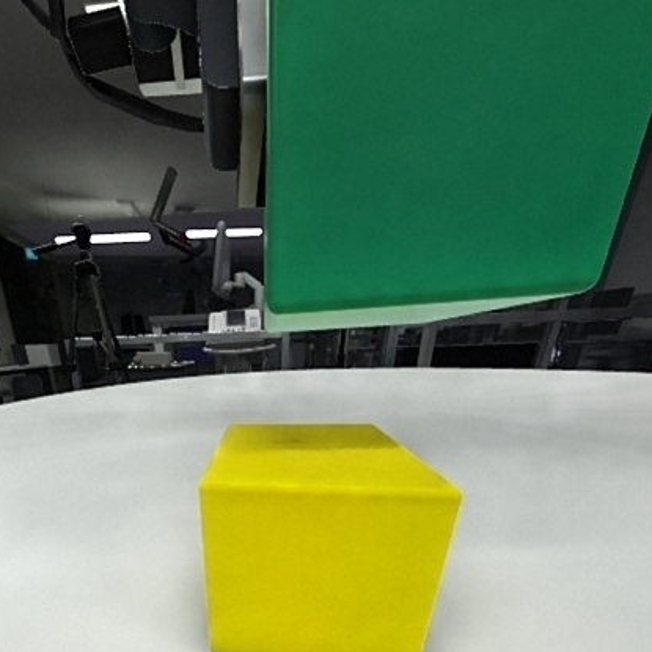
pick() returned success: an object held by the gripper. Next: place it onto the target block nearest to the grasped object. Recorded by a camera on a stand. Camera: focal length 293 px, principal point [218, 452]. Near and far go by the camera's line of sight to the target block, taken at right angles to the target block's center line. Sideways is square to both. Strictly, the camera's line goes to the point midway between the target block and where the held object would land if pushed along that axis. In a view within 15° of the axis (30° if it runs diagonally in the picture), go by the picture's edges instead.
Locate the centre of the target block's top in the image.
[306, 445]

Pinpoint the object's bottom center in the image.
[369, 319]

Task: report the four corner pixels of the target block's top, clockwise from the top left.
[227, 422], [374, 422], [470, 490], [195, 482]

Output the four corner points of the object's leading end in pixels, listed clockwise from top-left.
[267, 314], [603, 290], [427, 323], [264, 333]

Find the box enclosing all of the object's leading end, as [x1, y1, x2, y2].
[264, 290, 603, 333]

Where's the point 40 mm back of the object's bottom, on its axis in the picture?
[391, 101]

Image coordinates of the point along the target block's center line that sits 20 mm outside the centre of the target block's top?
[311, 366]

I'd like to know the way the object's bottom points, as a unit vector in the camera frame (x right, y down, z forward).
[0.05, 0.95, 0.31]

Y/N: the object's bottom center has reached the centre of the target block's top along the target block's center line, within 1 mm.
no

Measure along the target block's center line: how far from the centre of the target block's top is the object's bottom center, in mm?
30.1 mm

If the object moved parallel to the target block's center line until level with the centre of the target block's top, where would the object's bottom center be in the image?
[355, 438]

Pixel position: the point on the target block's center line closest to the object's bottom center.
[314, 321]

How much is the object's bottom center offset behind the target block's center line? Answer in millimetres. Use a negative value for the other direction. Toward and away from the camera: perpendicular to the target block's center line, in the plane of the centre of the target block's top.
8.6

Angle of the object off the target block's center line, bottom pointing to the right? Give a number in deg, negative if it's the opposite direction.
1

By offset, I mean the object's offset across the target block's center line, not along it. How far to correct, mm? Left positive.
12.2 mm

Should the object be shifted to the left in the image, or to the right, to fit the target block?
It should be shifted to the left.

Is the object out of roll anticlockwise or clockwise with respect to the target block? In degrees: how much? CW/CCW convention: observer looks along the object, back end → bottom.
anticlockwise, 1 degree

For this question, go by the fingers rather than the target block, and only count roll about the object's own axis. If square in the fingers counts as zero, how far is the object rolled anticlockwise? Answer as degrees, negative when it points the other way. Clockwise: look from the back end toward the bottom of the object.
-7

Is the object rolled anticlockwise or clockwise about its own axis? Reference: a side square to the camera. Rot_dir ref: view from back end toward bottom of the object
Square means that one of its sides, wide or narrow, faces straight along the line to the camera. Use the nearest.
anticlockwise

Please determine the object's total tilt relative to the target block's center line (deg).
1 degree
